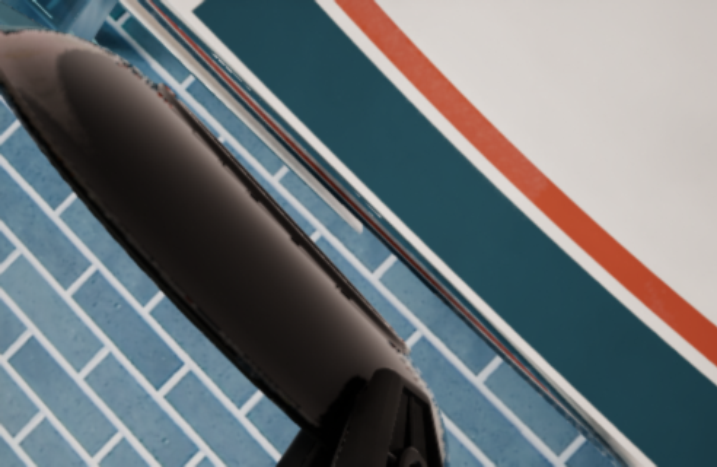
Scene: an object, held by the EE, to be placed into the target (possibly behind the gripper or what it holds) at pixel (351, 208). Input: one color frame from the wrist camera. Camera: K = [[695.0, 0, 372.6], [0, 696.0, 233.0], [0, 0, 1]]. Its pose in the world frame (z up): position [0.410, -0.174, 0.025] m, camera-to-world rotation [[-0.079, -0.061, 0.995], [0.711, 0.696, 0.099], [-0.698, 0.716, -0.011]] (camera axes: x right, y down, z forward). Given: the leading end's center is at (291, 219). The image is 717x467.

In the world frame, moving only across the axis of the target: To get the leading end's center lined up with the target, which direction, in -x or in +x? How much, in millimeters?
Unclear from this view: probably between 14.0 mm -x and 14.0 mm +x. A closer look or another angle would help.

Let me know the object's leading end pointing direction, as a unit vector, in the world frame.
[0.05, 0.05, -1.00]

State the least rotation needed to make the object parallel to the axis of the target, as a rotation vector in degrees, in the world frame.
[-3, 3, 0]

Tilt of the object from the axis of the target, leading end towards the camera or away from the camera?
away

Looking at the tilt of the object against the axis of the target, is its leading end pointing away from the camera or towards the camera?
away

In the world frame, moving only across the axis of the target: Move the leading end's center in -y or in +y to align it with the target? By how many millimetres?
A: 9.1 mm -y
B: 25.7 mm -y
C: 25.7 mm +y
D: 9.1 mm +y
D

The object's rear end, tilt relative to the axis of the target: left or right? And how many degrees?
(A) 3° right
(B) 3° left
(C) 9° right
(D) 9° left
B

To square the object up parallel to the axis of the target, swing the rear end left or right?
right

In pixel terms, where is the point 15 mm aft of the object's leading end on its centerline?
(247, 259)

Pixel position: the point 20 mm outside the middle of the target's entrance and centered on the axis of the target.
(297, 264)

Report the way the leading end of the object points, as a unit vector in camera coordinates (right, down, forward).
[0.73, -0.68, 0.06]

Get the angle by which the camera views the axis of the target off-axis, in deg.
89

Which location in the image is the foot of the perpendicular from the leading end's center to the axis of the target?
(316, 244)

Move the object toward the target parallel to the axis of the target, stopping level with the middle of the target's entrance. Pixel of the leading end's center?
(326, 183)

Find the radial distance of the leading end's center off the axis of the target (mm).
9.2
